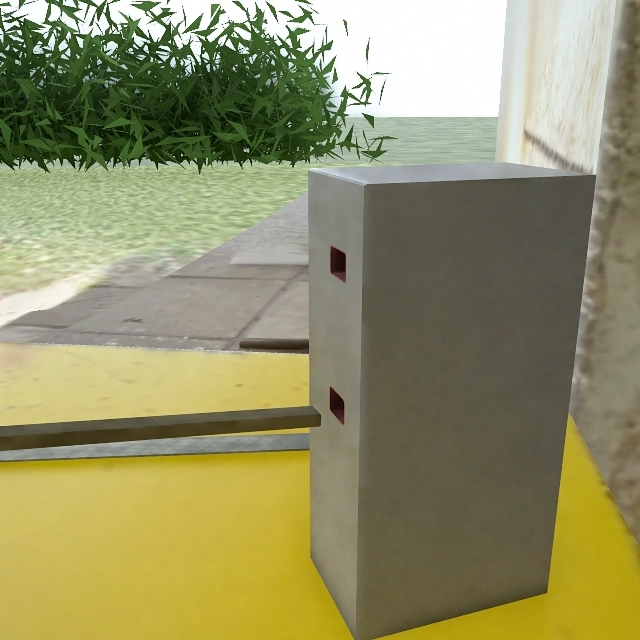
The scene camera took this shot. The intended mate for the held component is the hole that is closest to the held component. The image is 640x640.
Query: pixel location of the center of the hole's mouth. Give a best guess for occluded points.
(336, 405)
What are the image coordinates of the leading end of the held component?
(317, 415)
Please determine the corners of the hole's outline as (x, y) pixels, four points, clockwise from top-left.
(329, 385), (344, 401), (344, 426), (329, 409)
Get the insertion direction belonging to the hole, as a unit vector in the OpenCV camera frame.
[0.94, -0.10, 0.32]
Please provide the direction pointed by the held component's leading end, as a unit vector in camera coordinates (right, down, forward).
[0.94, -0.02, 0.34]
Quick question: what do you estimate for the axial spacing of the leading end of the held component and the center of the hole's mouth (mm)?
6.0
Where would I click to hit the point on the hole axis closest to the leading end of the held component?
(312, 409)
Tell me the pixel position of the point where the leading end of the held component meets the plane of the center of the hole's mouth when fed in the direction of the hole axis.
(342, 412)
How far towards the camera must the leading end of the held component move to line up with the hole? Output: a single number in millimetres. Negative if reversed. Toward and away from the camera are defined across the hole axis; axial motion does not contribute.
-3.0
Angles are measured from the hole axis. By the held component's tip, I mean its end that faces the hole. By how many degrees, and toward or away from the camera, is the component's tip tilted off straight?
2 degrees, away from the camera.
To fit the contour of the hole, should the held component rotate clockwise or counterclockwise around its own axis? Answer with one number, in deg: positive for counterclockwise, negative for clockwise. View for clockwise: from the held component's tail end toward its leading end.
-3
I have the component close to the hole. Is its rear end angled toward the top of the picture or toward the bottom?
Top
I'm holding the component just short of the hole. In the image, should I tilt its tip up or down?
Up
